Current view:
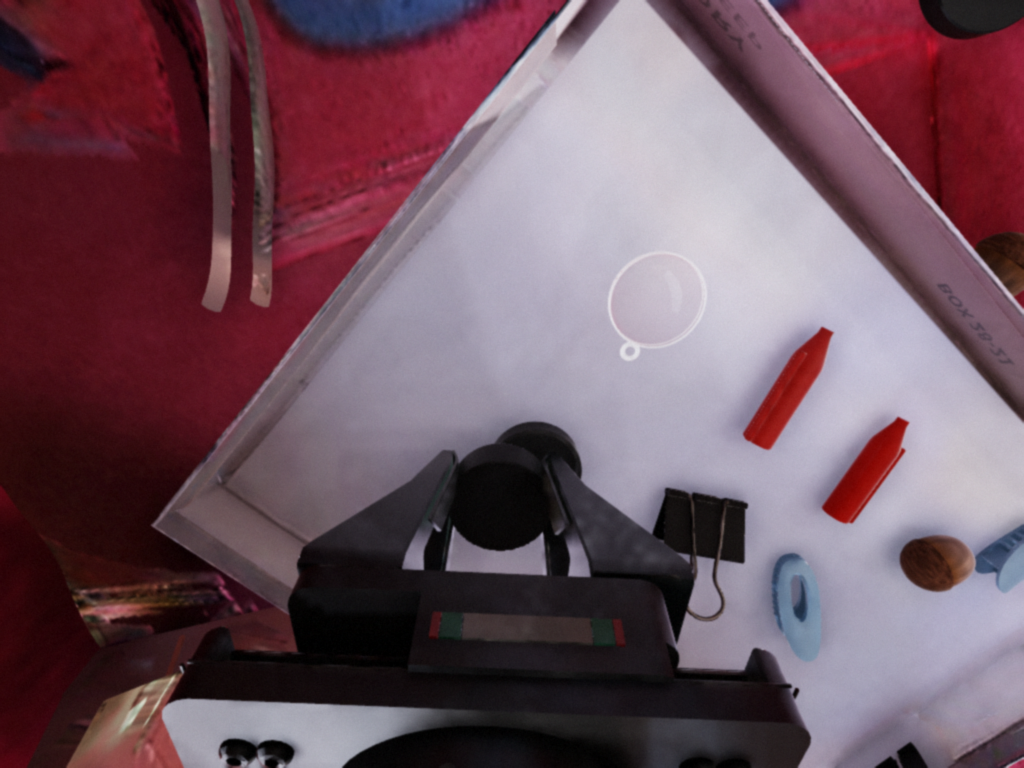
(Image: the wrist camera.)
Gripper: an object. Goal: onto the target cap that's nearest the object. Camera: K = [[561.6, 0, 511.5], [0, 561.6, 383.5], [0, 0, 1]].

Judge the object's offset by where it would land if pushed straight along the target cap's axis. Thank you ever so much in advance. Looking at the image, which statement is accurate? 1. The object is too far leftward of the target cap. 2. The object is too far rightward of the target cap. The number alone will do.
1

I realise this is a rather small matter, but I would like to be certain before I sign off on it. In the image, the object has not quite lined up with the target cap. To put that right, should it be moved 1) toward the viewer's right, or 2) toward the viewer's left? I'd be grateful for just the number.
1

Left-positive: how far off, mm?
11.5 mm

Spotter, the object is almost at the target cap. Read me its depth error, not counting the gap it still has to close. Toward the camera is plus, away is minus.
-1.0 mm

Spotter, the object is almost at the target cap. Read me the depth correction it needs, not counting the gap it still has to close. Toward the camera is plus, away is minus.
+1.0 mm

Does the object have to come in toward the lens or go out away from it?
in
